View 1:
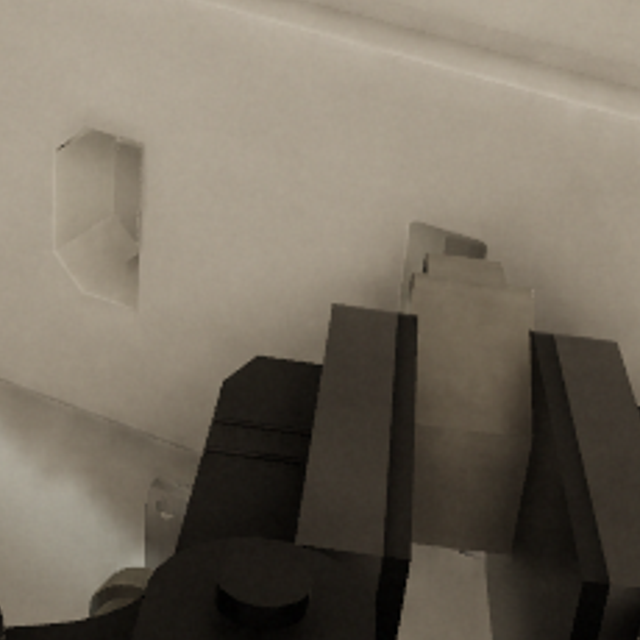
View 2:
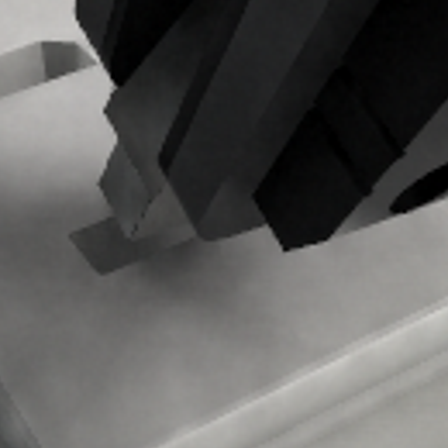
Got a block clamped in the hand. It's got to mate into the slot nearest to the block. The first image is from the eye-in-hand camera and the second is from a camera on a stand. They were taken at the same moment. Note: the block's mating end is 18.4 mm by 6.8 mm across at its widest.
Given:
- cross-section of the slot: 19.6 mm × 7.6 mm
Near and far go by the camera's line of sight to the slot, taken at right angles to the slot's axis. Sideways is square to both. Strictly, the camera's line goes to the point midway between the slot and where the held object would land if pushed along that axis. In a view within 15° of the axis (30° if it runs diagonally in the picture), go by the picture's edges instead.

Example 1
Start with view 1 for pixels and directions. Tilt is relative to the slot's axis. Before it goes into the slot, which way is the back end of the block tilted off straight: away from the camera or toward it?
The back end is tilted 20° toward the camera.

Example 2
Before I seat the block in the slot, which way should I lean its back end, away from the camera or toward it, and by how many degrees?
Away from the camera, by 20 degrees.

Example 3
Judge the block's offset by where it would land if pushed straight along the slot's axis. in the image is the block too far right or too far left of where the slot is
too far right

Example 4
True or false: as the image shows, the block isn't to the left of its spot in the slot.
True

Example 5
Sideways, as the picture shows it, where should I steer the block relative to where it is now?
Further left

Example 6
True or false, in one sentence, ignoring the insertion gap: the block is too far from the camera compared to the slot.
False, it is not too far from the camera.

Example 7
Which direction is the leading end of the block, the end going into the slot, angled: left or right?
left

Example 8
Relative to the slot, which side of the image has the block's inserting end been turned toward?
Left

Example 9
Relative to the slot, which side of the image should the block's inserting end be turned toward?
Right
